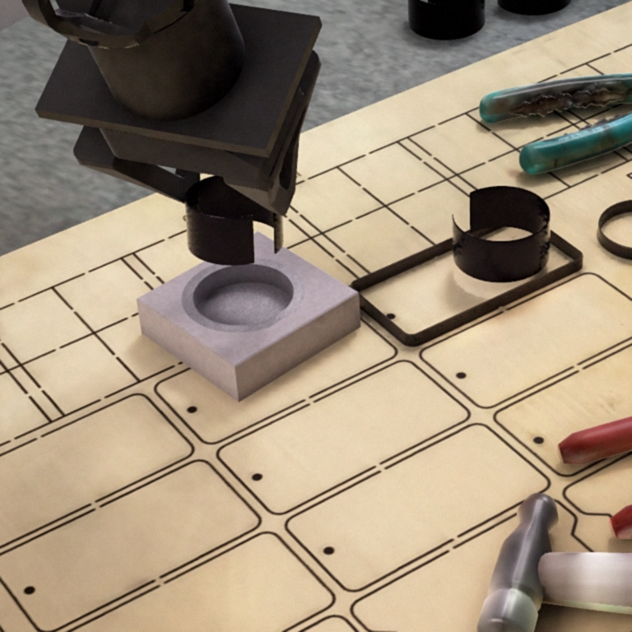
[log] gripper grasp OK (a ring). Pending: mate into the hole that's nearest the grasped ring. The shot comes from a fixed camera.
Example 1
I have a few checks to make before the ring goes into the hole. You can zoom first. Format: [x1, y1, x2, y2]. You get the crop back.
[110, 170, 340, 400]
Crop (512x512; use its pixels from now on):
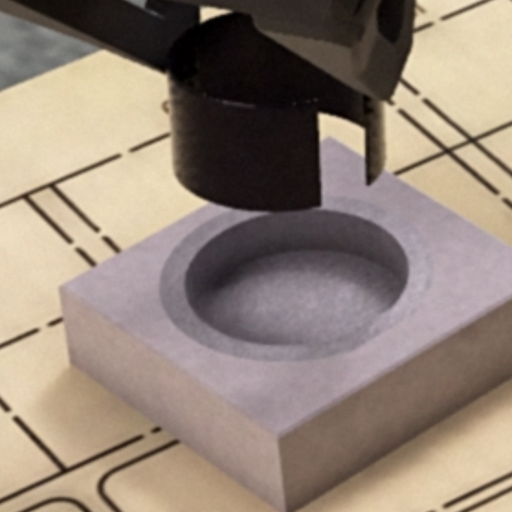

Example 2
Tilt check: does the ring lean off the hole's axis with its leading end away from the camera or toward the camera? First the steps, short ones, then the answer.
Leading end at (279, 159)
20 mm back along its center line: (275, 71)
If it were straight, that would be at (270, 77)
The difference has a component of 6.2 px away from the camera
At about 2.8 px/mm, that's 6.2 / 2.8 = 2.2 mm
Its top leans asin(2.2 / 20) = 6° that way, so its leading end points toward the camera
So: Toward

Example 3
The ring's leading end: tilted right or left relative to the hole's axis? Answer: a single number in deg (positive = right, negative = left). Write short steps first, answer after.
Leading end at (279, 159)
20 mm back along its center line: (275, 71)
If it were straight, that would be at (270, 77)
The difference has a component of 5.9 px right
At about 5.0 px/mm, that's 5.9 / 5.0 = 1.2 mm
Its top leans asin(1.2 / 20) = 3° that way, so its leading end points left
So: -3
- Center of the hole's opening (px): (296, 276)
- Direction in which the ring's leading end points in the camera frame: [0.01, 0.86, 0.52]
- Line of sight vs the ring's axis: 61 degrees

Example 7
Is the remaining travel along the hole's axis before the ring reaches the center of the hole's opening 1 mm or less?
No
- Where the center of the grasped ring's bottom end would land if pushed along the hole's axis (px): (290, 266)
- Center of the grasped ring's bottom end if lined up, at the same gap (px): (284, 168)
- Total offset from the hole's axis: 3.7 mm
